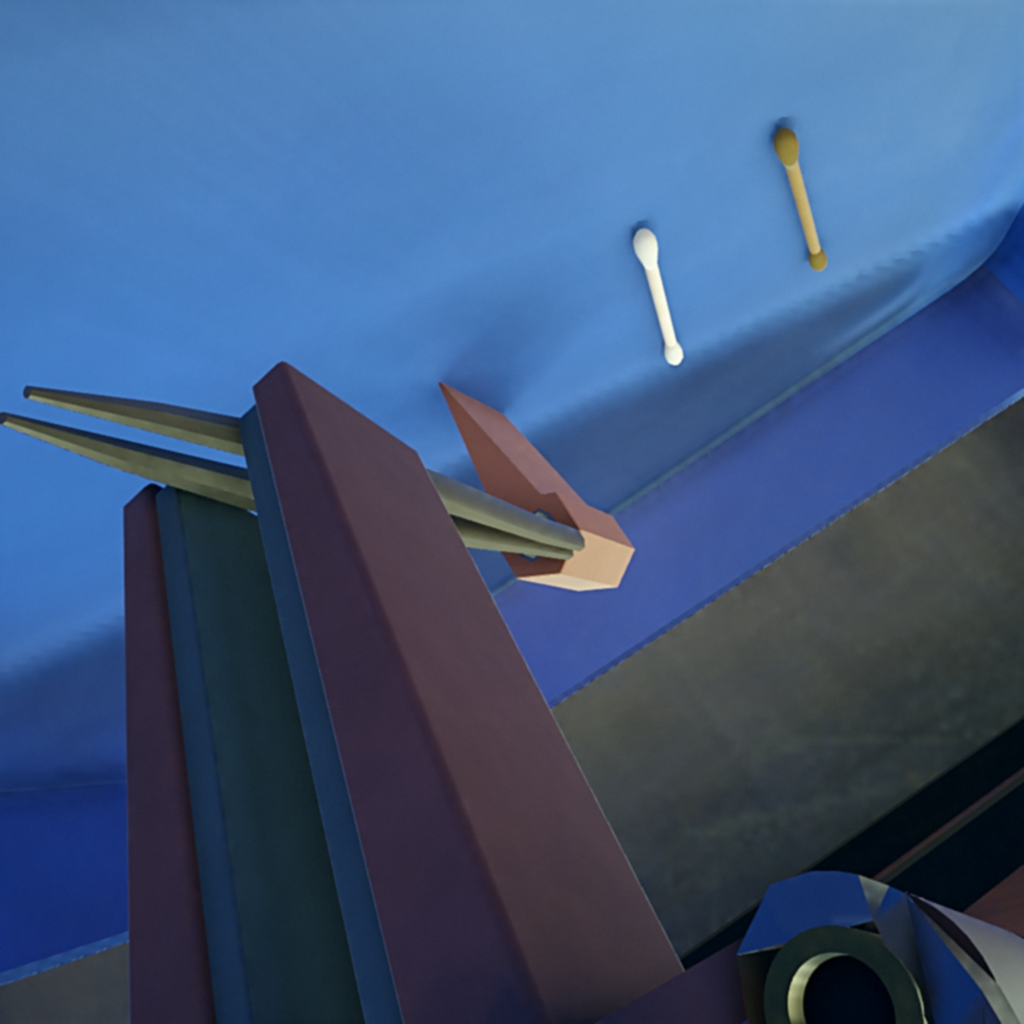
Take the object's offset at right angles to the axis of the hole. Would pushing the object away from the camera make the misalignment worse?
No
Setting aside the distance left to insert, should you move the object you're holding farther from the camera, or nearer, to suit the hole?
Farther
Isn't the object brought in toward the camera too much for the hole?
Yes
